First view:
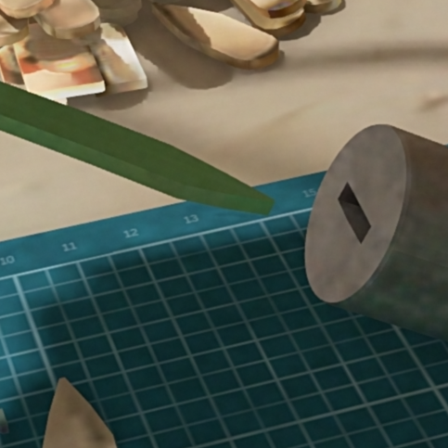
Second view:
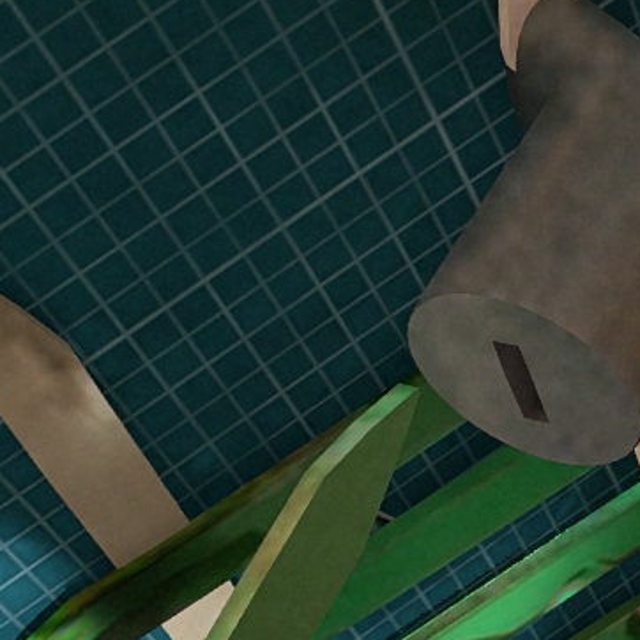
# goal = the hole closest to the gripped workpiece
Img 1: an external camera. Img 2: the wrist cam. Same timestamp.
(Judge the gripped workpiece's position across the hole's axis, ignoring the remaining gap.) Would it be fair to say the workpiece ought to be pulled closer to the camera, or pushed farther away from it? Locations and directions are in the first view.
pulled
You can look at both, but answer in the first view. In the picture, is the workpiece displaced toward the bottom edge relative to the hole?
Yes
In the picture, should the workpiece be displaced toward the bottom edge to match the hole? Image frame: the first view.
No
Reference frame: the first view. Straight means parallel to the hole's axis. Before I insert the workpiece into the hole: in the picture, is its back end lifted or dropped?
Lifted
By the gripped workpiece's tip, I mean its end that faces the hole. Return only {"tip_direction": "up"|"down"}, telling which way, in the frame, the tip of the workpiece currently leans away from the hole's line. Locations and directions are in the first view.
{"tip_direction": "down"}
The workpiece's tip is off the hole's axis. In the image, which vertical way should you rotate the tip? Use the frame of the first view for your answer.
Up
